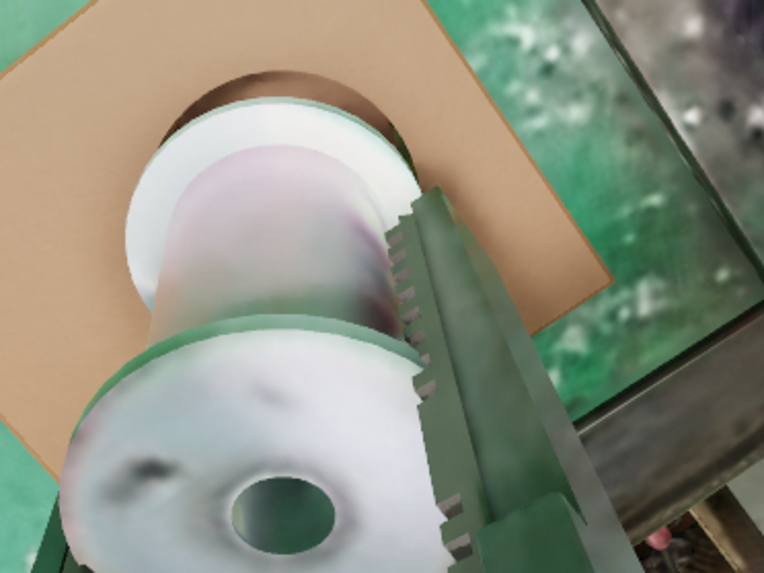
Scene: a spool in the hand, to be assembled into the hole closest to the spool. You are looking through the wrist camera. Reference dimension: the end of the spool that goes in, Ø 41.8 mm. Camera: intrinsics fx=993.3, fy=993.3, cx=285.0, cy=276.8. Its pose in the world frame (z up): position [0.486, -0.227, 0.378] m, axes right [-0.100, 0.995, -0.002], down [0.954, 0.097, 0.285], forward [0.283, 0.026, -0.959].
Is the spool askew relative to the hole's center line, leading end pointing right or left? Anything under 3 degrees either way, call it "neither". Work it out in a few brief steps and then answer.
Leading end at [277, 239]
50 mm back along its center line: [277, 478]
If it were straight, that would be at [272, 375]
The difference has a component of 4.7 px right
At about 10.62 px/mm, that's 4.7 / 10.62 = 0.4 mm
Its tail end leans asin(0.4 / 50) = 0° that way
=> neither
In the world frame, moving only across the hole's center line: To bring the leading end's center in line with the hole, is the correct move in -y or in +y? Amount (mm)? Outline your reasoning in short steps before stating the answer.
Move right ≈ 0.6 mm, along [-0.10, 0.99, 0.00]
Move down in the image ≈ -0.3 mm, along [0.99, 0.10, 0.00]
y: 0.6 × 0.99 + -0.3 × 0.1 = 0.6 mm
=> +y, 0.6 mm
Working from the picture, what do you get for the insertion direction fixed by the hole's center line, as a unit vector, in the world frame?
[0.00, 0.00, -1.00]
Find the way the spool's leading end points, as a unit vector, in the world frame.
[-0.22, -0.03, -0.97]
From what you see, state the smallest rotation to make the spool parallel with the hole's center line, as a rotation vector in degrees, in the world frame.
[2, -13, 0]
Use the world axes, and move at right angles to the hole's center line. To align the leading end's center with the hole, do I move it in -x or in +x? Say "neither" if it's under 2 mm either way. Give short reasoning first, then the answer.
Move right ≈ 0.6 mm, along [-0.10, 0.99, 0.00]
Move down in the image ≈ -0.3 mm, along [0.99, 0.10, 0.00]
x: 0.6 × -0.1 + -0.3 × 0.99 = -0.4 mm
=> neither
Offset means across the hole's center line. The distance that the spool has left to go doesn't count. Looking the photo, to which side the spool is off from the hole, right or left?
Left
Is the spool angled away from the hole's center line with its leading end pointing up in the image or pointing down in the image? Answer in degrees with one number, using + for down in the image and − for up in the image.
-13
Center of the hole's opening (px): [282, 210]
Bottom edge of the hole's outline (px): [282, 340]
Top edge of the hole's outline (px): [282, 70]
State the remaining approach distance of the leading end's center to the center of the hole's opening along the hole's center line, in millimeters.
Unclear when looking along the axis: probably 15 to 32 mm. A side view would settle it.
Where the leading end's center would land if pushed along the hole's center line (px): [278, 212]
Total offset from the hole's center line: 0.7 mm
